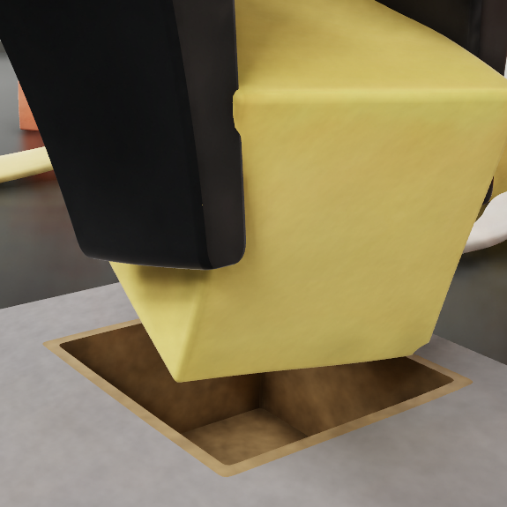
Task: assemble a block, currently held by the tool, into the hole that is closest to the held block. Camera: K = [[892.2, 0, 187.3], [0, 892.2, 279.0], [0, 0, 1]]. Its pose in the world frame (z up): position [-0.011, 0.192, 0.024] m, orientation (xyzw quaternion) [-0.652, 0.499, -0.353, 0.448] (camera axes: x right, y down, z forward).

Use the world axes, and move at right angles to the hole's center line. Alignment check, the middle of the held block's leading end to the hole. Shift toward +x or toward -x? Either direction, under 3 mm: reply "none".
none
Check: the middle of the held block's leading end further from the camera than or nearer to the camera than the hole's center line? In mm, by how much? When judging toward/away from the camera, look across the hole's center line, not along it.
0.5 mm nearer
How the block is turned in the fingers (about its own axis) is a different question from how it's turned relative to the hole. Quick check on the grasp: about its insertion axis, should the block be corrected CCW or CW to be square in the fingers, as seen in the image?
CCW
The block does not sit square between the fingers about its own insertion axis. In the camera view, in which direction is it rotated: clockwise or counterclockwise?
Clockwise
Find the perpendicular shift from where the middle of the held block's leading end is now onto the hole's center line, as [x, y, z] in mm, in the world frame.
[0.6, -0.7, 0.0]
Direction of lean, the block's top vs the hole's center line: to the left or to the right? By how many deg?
11° right
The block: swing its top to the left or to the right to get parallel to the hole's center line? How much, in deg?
11° left
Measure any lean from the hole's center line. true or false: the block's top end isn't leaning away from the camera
true
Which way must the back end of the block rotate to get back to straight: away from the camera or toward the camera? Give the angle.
Away from the camera, 14°
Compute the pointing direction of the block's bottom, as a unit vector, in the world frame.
[0.20, 0.23, -0.95]
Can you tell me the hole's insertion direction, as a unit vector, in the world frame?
[0.00, 0.00, -1.00]
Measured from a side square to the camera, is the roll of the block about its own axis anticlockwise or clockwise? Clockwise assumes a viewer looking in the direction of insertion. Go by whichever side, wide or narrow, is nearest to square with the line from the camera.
Anticlockwise
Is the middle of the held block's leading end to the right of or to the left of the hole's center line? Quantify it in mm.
0.8 mm left
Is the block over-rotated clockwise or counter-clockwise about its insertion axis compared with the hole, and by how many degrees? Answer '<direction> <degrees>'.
clockwise 12
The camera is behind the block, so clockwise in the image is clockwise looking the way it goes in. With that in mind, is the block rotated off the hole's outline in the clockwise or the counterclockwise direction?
It's rotated off in the clockwise direction.
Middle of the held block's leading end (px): [247, 283]
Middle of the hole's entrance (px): [249, 361]
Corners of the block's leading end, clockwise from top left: [83, 217], [298, 207], [426, 356], [174, 390]
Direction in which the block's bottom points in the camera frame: [-0.19, 0.80, 0.56]
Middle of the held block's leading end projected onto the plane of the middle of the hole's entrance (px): [244, 363]
